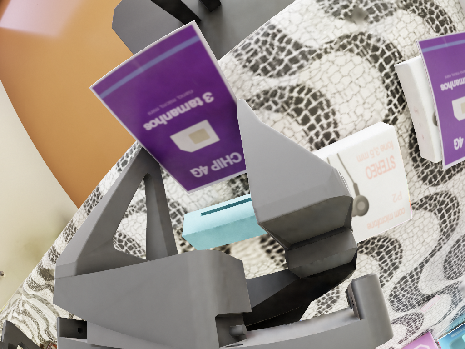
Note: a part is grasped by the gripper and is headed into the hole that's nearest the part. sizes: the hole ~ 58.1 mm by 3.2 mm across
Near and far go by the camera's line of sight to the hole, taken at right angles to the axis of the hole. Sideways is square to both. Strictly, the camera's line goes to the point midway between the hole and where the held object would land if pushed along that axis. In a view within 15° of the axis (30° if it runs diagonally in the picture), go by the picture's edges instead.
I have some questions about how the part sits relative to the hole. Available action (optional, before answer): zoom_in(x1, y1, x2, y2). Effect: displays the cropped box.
zoom_in(110, 20, 360, 270)
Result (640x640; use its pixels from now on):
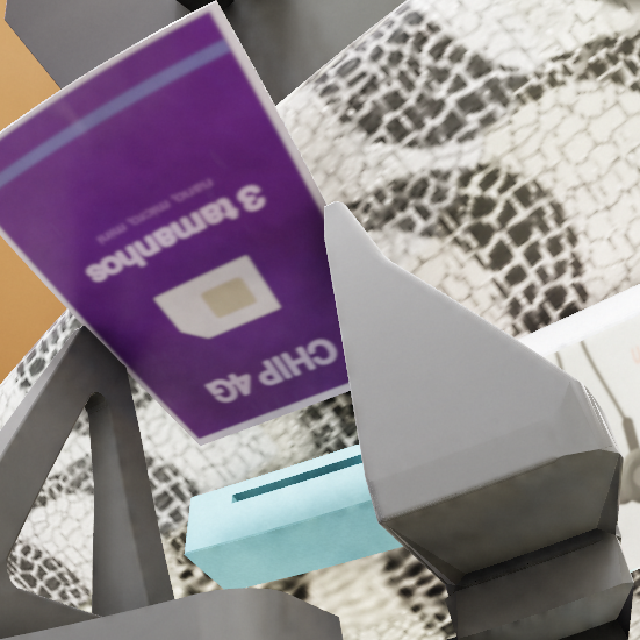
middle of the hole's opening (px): (323, 470)
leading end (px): (299, 406)
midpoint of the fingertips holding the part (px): (212, 287)
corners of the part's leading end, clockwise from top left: (200, 440), (407, 363), (408, 369), (200, 445)
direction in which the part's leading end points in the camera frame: [0.41, 0.58, 0.71]
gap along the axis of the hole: 25.8 mm
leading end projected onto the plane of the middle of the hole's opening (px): (339, 467)
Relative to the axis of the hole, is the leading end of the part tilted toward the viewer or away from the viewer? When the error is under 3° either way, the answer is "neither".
away
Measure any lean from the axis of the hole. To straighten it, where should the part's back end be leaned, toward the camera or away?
It should be leaned away from the camera.
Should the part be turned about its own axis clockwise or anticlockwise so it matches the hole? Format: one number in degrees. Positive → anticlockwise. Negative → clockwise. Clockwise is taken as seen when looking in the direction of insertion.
-1.2
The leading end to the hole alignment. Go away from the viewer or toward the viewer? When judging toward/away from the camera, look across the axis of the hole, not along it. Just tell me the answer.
away
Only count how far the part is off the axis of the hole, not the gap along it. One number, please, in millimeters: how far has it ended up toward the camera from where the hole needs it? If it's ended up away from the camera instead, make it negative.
+2.6 mm
